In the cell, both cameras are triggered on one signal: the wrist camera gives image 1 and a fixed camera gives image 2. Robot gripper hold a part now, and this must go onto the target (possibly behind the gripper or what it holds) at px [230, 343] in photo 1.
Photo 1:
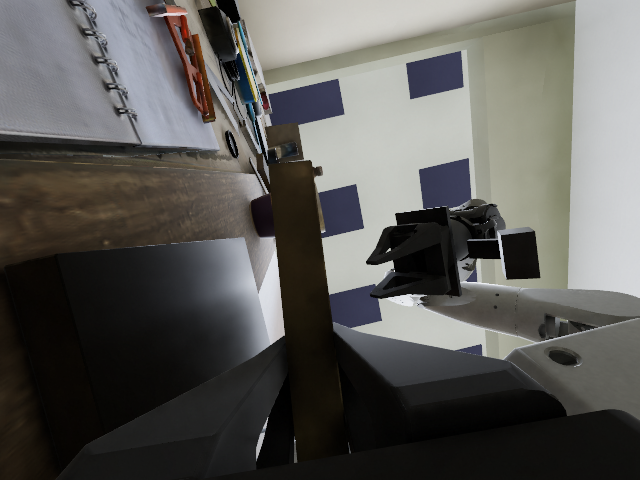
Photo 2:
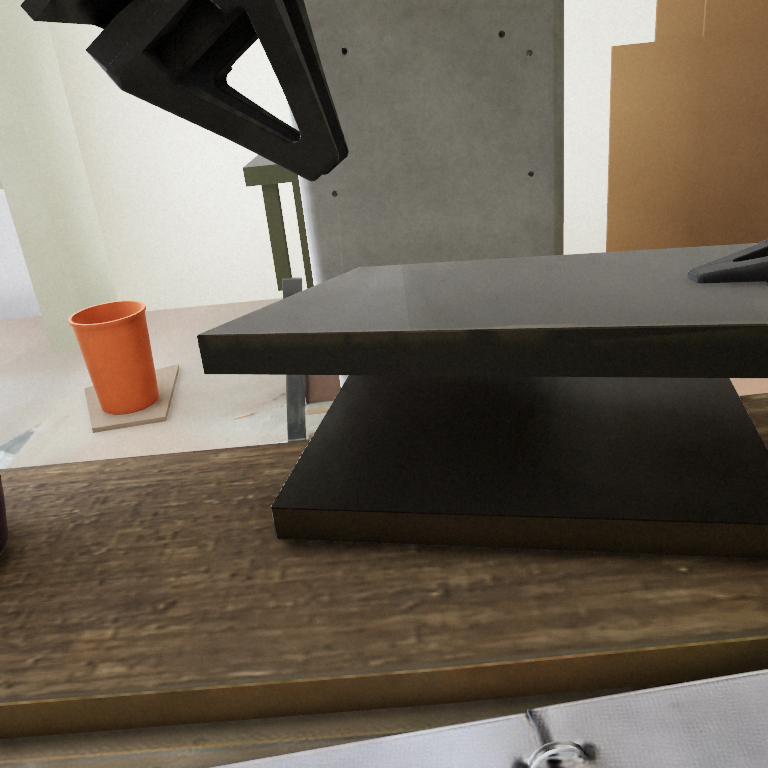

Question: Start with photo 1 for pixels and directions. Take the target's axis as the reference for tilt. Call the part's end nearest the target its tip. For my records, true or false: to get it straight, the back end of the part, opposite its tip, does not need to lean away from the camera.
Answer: True

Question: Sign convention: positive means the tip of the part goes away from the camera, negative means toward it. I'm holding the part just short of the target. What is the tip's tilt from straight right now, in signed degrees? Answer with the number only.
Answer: -5

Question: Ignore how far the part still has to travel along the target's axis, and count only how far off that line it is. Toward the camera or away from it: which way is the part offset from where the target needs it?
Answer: Away

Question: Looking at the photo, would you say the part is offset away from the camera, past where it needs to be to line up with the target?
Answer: Yes

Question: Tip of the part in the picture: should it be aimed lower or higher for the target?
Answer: lower

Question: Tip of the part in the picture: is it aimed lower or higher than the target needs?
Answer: higher

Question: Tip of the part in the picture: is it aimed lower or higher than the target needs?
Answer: higher
